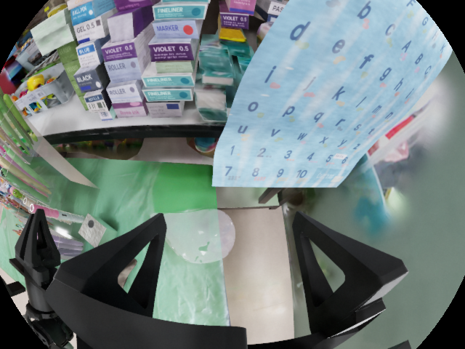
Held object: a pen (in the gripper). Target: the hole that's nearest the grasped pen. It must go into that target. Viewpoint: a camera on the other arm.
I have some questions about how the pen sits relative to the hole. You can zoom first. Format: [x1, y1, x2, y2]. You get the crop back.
[40, 160, 140, 260]
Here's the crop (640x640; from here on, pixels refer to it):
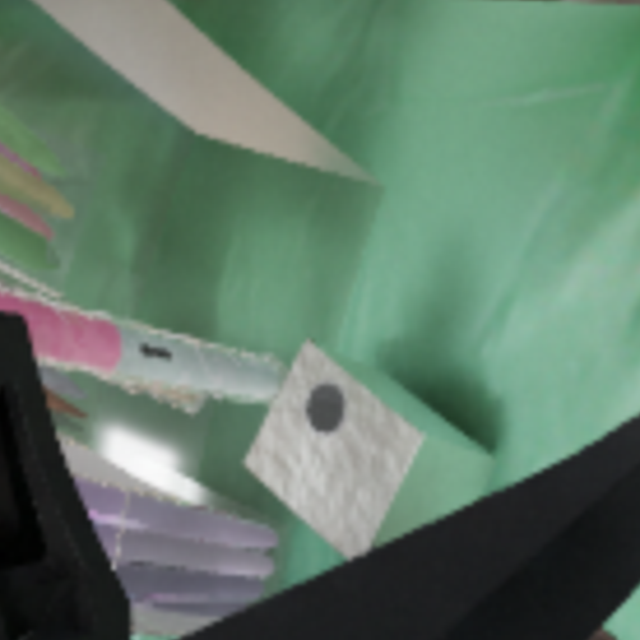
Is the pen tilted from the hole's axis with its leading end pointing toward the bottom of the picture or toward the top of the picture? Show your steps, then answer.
Leading end at (272,381)
50 mm back along its center line: (175,362)
If it were straight, that would be at (175,340)
The difference has a component of 20.4 px toward the bottom of the picture
At about 3.54 px/mm, that's 20.4 / 3.54 = 5.8 mm
Its back end leans asin(5.8 / 50) = 7° that way, so its leading end points toward the top of the picture
So: up
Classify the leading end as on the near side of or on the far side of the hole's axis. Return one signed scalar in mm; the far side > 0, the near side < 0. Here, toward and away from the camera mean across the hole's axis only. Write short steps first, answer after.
Leading end at (272,381), hole at (325,408)
Gap along the axis ≈ 31.9 mm
Pushed straight in, it lands at (325,402)
Its miss has a component of 1.4 px to the far side
Scale that way ≈ 2.24 px/mm
Offset = 1.4 / 2.24 = 0.6 mm
So: +0.6
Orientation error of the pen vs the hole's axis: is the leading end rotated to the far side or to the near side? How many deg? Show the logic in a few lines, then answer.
If it were straight, the pen would be seen about 40° from end-on
It's seen about 38° from end-on
Its back end leans 40 - 38 = 2° to the near side, so its leading end points to the far side
So: 2° to the far side
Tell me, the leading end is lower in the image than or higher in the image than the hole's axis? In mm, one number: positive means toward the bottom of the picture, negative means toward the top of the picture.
-1.7
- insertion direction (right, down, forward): [-0.16, 0.43, 0.89]
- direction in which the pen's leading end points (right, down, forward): [-0.18, 0.32, 0.93]
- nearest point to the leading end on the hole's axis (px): (272,387)
